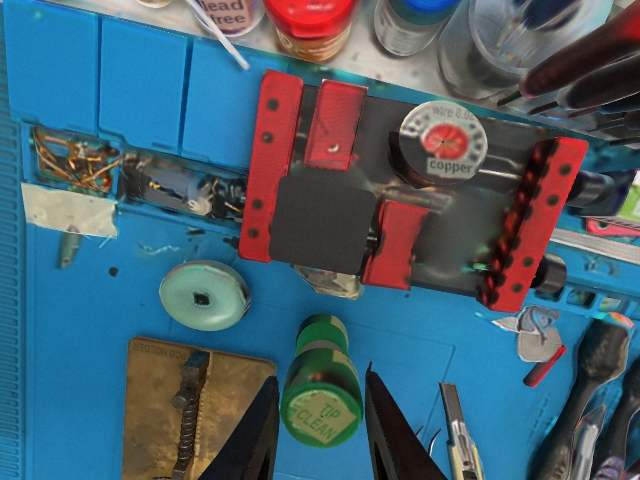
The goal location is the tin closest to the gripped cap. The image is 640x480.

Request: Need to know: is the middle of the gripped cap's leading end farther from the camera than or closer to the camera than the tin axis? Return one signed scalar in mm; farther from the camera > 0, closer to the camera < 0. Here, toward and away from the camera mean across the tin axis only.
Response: -3
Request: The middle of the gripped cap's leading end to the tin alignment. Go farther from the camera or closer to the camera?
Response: Farther
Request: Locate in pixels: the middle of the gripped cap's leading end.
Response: [322, 380]
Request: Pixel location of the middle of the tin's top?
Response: [321, 362]
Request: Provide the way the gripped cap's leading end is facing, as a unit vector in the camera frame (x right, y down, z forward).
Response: [0.02, -0.17, 0.99]
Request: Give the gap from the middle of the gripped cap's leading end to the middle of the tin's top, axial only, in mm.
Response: 15 mm
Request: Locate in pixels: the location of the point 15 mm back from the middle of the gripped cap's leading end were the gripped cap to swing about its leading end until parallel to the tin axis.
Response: [321, 412]
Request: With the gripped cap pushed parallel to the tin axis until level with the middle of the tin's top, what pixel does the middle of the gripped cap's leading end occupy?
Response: [322, 356]
